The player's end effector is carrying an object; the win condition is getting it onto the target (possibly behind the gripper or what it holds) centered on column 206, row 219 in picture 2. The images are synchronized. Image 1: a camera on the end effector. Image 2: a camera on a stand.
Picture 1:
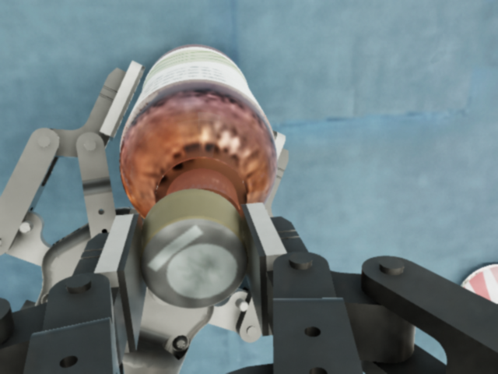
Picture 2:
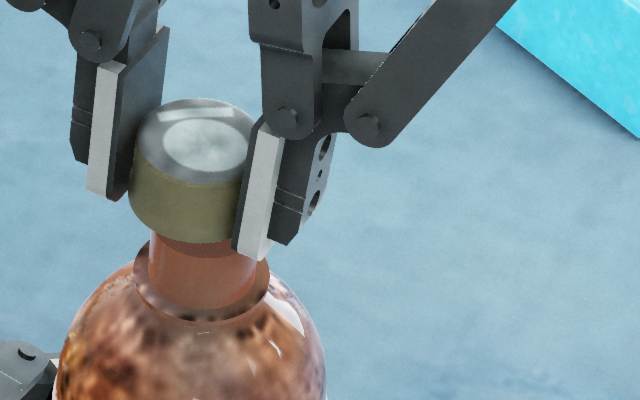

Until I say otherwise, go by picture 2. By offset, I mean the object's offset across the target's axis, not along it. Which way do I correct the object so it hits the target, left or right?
right

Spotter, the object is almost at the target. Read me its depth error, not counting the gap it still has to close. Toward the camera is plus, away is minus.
-1 mm

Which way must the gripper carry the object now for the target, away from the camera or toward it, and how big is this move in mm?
Toward the camera, 1 mm.

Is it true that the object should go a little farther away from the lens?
No
